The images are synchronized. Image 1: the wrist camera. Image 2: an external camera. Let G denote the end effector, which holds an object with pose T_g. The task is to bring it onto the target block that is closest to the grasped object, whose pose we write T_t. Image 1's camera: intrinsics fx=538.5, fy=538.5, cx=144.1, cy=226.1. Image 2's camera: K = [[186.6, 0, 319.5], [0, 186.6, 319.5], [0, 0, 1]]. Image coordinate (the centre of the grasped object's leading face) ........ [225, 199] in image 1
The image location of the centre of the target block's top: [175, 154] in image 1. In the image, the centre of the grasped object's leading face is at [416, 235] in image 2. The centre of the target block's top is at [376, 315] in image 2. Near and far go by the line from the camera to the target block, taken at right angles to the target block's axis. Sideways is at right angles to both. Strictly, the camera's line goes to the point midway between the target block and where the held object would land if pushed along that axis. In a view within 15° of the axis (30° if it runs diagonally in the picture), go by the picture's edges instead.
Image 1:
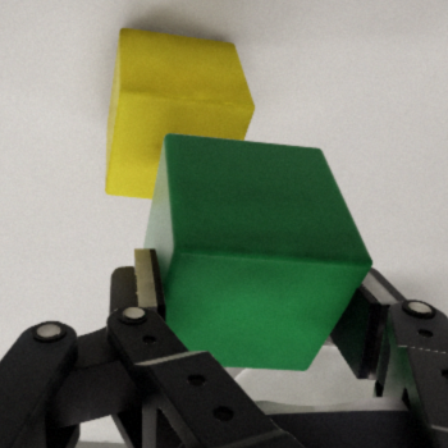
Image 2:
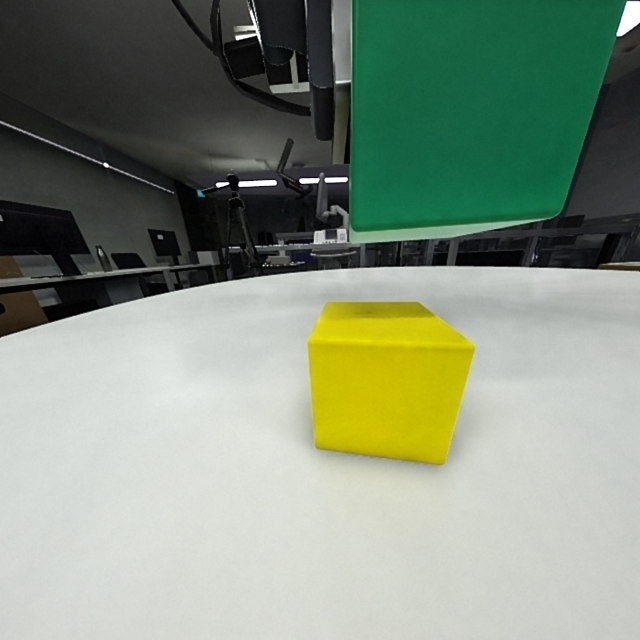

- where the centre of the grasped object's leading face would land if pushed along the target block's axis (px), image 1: [214, 146]
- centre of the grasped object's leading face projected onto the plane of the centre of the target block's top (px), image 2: [407, 311]

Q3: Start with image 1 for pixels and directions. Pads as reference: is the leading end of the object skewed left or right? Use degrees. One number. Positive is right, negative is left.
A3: 1
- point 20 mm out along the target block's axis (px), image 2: [379, 265]

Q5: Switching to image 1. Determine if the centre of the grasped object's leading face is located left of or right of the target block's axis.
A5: right

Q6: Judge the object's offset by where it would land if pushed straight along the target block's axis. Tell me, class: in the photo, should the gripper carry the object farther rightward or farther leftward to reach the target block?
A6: It should carry it farther leftward.

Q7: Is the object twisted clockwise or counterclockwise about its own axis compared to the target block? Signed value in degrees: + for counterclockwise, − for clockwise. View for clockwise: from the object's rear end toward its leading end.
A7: 1
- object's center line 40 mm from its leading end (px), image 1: [245, 291]
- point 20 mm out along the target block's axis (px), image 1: [180, 189]
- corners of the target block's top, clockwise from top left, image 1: [119, 89], [257, 106], [221, 208], [104, 196]

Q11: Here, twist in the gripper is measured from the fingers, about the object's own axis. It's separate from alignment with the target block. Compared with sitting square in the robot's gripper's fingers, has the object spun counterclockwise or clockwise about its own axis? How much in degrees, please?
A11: clockwise, 7°

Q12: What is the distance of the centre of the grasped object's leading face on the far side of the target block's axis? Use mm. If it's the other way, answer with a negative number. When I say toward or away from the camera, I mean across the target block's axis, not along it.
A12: -0.7

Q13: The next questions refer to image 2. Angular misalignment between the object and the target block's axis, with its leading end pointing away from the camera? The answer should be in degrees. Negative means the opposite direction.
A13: -1
